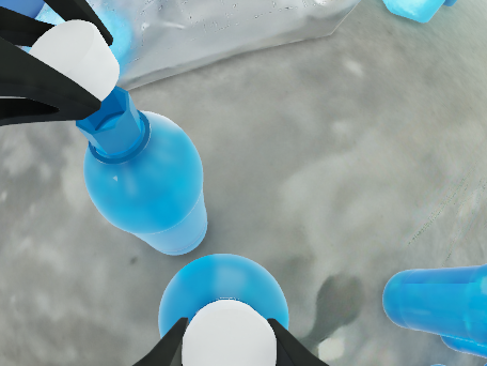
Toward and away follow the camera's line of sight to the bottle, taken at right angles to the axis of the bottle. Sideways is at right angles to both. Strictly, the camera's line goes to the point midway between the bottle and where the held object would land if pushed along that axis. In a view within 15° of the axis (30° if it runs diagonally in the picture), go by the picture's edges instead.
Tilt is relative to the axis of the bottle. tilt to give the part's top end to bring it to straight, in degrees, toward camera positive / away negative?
-2°

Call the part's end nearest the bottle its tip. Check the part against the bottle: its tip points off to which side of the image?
Right

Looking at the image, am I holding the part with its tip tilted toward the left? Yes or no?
No

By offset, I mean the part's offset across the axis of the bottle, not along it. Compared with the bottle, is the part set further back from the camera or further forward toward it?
Further back

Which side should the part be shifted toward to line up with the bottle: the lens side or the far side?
the lens side

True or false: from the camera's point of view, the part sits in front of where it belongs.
False
